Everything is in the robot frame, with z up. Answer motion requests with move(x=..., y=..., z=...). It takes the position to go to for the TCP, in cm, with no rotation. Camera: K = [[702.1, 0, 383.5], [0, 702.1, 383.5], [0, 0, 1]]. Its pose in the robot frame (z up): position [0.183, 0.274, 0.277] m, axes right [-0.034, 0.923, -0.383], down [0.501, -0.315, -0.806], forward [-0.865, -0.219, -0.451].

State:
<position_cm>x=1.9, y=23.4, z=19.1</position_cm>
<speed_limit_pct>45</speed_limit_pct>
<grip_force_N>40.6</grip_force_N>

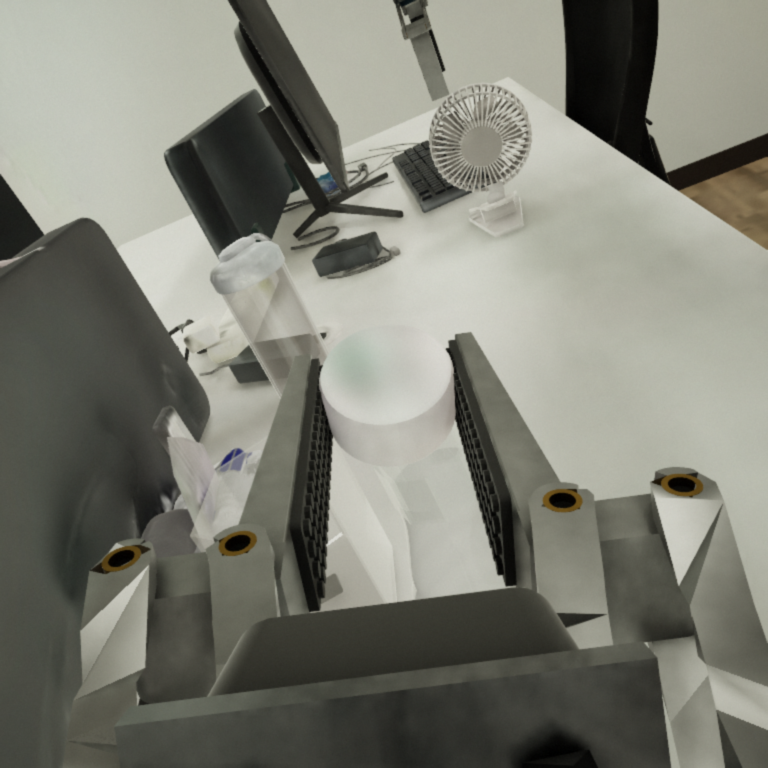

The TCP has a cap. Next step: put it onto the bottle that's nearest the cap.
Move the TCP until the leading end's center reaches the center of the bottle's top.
move(x=1.9, y=23.7, z=17.9)

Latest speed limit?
45%

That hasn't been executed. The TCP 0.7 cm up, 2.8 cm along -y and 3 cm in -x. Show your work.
Now at x=1.9, y=23.4, z=19.1
Move by x=-3.0, y=-2.8, z=0.7
x: 1.9 - 3.0 = -1.1
y: 23.4 - 2.8 = 20.6
z: 19.1 + 0.7 = 19.8
Answer: move(x=-1.1, y=20.6, z=19.8)
